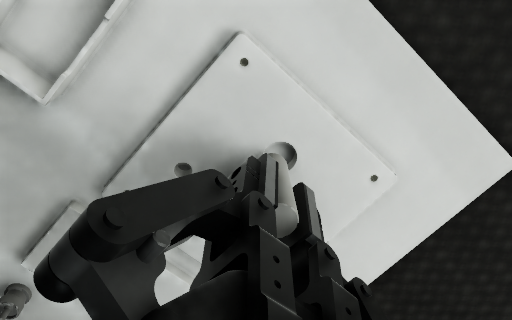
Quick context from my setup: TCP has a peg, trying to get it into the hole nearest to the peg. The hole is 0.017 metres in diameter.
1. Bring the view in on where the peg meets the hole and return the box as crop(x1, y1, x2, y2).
crop(200, 130, 330, 260)
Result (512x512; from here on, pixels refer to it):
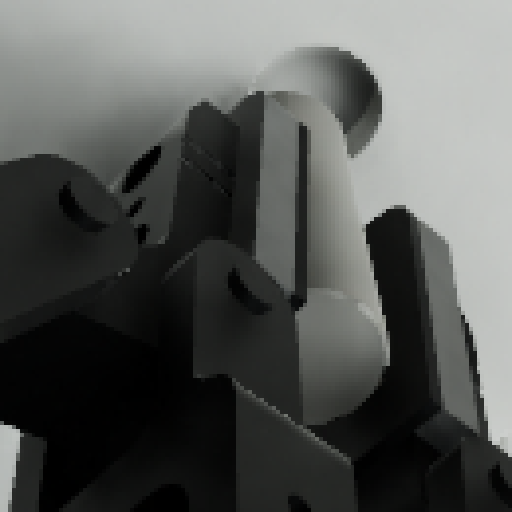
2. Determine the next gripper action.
Shift the peg 5.1 mm to the right and 2.8 mm toward the viewer. Then guide it straight in.
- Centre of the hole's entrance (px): (314, 109)
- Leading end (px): (281, 147)
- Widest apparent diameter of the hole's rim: 135 px
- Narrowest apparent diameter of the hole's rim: 122 px
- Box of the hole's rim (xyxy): [247, 46, 381, 169]
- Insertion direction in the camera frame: [-0.04, -0.41, 0.91]
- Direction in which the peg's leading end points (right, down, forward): [-0.03, -0.42, 0.91]
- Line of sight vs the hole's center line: 25°
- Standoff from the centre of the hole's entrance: 3.2 mm
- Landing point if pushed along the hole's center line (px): (279, 136)
